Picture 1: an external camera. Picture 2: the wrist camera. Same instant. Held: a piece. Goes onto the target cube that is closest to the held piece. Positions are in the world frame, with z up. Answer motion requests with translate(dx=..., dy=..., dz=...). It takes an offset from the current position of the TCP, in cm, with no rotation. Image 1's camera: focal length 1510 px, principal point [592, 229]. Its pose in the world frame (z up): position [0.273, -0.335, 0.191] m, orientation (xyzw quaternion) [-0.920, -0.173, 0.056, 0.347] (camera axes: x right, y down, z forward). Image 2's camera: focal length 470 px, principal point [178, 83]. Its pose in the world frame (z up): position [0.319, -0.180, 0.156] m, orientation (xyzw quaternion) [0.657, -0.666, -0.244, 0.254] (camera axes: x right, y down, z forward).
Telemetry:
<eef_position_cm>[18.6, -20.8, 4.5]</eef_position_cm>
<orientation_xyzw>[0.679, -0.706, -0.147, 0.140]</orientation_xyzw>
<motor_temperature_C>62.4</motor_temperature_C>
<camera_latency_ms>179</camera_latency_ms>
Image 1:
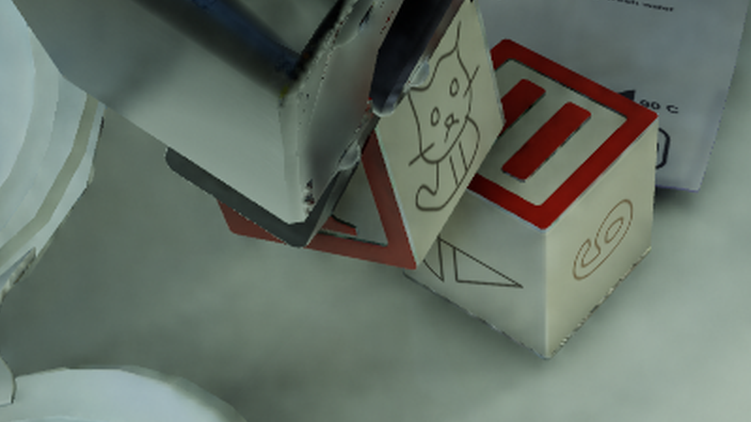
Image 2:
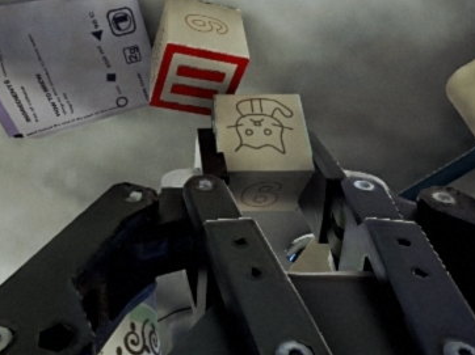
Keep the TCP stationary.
translate(dx=0.0, dy=0.0, dz=0.0)
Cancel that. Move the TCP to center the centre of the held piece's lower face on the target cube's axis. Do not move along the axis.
translate(dx=1.5, dy=2.0, dz=0.0)
